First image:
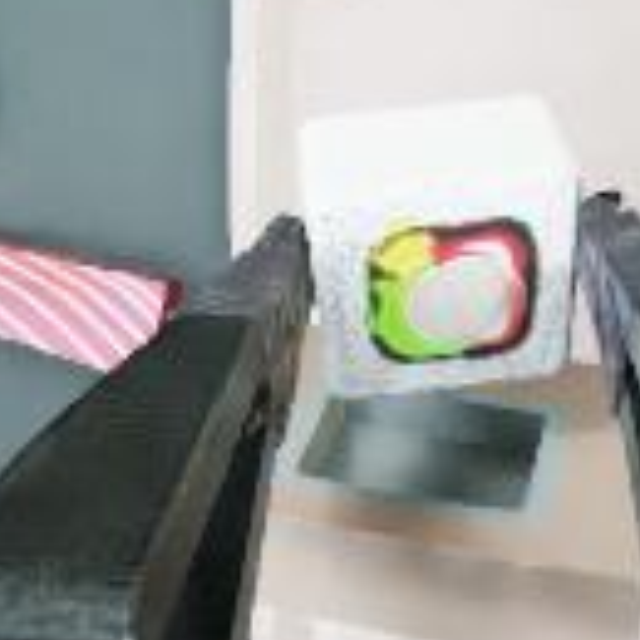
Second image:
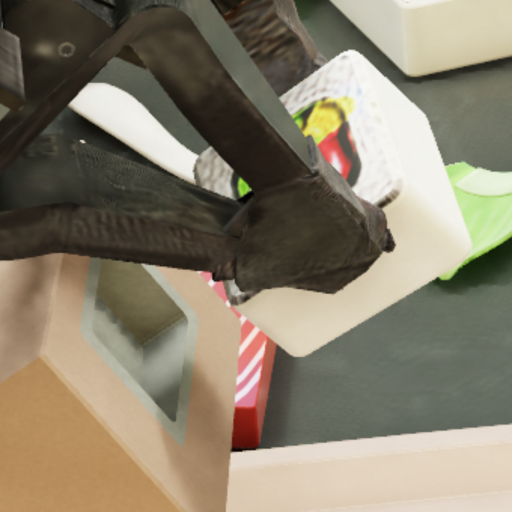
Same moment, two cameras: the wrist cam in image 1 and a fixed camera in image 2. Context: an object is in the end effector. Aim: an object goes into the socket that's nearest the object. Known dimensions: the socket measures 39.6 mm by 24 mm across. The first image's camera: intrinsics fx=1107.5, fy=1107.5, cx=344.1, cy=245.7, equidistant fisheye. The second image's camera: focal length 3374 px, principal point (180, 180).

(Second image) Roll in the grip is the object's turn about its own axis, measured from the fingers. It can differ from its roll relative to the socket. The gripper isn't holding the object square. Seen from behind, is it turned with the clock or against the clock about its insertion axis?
It's turned against the clock.
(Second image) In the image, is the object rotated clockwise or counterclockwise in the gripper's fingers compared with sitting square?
counterclockwise
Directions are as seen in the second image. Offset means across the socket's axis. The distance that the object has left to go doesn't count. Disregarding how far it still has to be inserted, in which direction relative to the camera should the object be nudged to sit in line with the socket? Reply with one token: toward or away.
away
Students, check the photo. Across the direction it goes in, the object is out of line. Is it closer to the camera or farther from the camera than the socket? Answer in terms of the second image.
Closer
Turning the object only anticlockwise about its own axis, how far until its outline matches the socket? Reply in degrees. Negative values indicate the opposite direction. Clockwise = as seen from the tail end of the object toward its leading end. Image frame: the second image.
-23
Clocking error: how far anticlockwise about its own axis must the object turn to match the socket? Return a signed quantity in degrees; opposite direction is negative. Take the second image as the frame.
-23
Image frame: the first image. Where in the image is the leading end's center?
(441, 349)
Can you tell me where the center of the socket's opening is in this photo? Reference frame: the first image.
(423, 443)
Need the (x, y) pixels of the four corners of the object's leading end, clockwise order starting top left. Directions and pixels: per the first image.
(322, 320), (537, 296), (567, 379), (333, 407)
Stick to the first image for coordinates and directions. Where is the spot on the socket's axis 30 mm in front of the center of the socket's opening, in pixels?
(417, 310)
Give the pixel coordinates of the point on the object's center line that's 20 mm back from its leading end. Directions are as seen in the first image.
(438, 246)
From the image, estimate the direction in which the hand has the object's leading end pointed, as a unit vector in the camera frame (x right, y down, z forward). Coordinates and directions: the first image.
[0.07, 0.81, 0.58]
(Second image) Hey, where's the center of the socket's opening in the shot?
(141, 323)
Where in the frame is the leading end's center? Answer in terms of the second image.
(240, 262)
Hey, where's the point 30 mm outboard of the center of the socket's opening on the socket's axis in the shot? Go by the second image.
(273, 234)
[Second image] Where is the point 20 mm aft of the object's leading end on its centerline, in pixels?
(332, 202)
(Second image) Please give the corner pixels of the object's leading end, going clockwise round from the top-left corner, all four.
(186, 161), (254, 219), (295, 365), (225, 308)
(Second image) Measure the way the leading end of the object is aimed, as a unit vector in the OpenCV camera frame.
[-0.79, 0.52, 0.31]
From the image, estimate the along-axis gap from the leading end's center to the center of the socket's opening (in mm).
23.2
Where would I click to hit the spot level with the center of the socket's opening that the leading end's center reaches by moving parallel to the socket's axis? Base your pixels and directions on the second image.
(137, 331)
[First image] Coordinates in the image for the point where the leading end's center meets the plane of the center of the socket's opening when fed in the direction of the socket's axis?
(443, 449)
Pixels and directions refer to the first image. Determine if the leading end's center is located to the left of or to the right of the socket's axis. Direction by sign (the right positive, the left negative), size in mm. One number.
3.5
